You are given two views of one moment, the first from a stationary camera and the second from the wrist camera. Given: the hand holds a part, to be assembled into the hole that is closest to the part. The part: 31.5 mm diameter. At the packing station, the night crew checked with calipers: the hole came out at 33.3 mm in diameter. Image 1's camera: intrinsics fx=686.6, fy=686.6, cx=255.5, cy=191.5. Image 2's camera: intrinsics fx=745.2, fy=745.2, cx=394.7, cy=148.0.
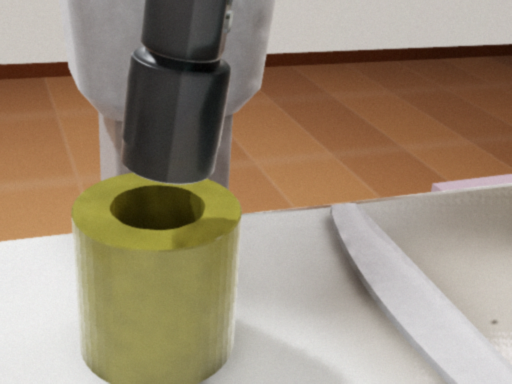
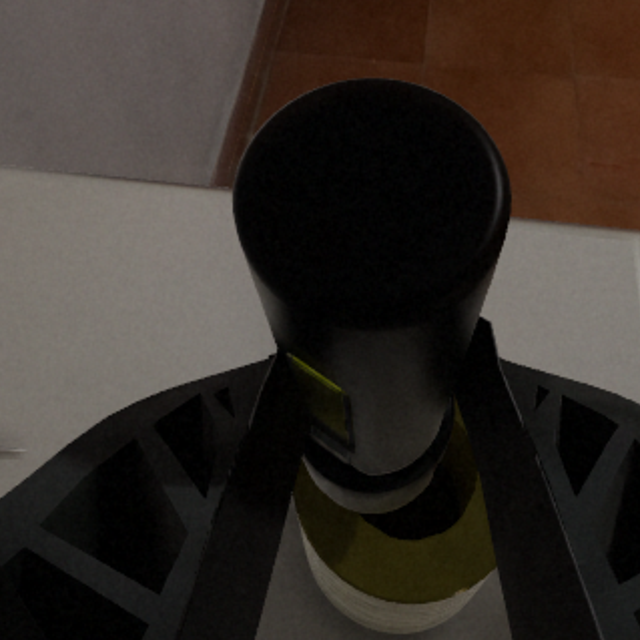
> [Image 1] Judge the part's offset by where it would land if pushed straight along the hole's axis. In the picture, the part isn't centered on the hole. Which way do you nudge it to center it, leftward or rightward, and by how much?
Leftward, 3.2 mm
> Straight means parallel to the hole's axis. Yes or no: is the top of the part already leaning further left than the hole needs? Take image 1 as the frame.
no
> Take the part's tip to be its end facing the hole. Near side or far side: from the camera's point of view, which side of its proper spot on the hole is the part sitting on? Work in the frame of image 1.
Near side
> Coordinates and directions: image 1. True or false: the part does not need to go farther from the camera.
False
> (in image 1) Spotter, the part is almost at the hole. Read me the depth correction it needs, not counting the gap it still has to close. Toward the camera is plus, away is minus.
-9.3 mm
